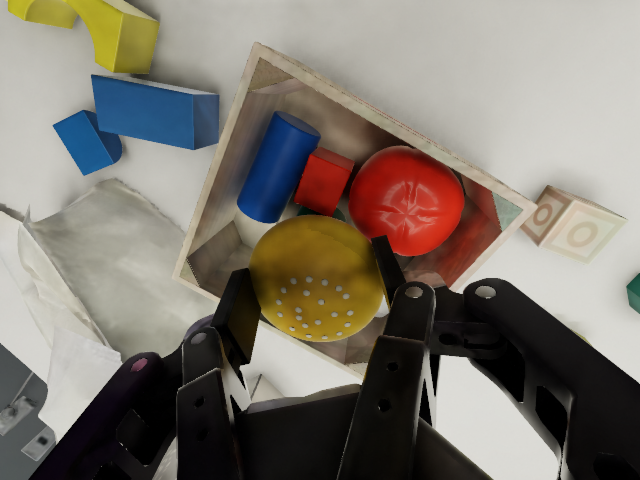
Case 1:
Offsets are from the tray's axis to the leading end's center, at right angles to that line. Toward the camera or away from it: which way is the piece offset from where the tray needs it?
Away
